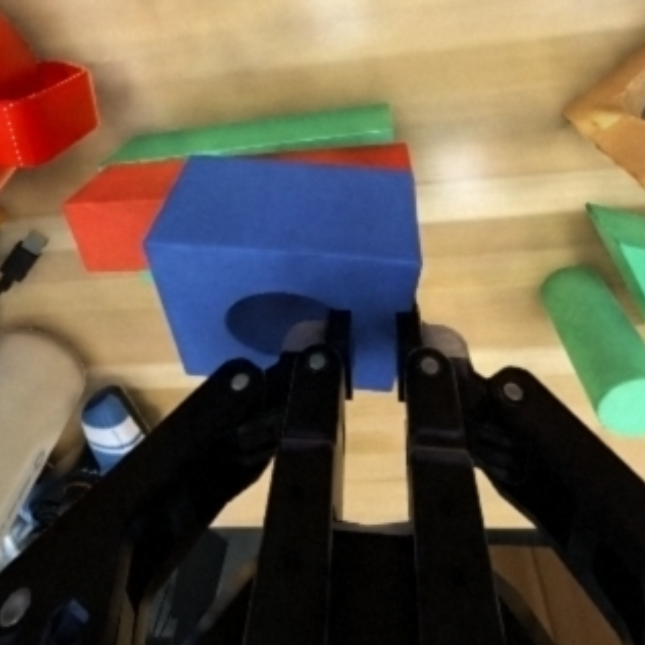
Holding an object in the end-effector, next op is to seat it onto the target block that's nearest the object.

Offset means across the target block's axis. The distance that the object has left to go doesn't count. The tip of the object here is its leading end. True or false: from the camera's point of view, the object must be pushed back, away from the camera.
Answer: True
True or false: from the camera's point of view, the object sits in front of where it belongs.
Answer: True
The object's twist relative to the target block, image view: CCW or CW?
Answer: CW
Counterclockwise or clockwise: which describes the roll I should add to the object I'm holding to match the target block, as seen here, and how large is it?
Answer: Counterclockwise, 10°.
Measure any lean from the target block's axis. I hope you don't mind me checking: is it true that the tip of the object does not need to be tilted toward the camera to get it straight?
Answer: Yes
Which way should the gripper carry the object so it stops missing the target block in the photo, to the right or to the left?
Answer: It should carry it to the left.
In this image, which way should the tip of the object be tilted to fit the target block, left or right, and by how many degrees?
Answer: Right, 4 degrees
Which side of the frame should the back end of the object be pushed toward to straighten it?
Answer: Left
